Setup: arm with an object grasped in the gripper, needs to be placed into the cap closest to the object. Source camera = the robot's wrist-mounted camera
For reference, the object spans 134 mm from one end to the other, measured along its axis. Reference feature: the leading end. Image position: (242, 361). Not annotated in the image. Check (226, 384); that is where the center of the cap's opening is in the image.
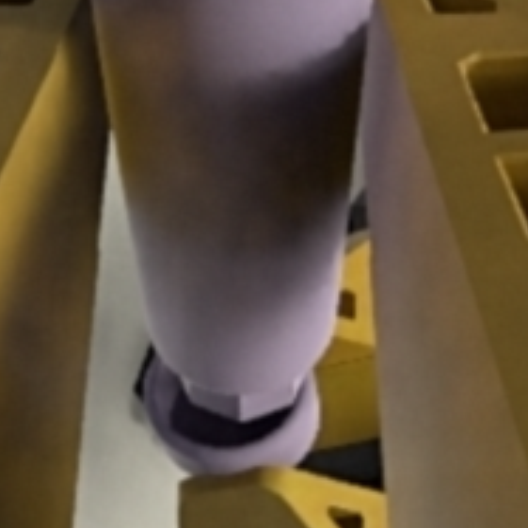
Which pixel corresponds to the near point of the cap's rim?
(246, 446)
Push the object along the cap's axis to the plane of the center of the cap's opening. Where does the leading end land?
(244, 367)
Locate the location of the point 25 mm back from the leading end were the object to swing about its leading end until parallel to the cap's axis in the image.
(215, 267)
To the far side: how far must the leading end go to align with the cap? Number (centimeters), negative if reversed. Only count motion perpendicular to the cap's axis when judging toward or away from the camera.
-0.2
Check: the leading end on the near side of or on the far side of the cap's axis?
far side
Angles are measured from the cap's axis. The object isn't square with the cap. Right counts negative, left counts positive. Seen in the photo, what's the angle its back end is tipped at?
-5°
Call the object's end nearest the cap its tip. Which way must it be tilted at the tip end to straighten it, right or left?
right
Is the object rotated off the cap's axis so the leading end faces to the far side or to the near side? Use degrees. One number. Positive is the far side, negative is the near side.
3
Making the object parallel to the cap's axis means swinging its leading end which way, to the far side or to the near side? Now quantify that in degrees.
near side, 3 degrees
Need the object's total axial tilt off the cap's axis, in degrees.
6 degrees
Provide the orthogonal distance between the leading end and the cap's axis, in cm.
0.3 cm
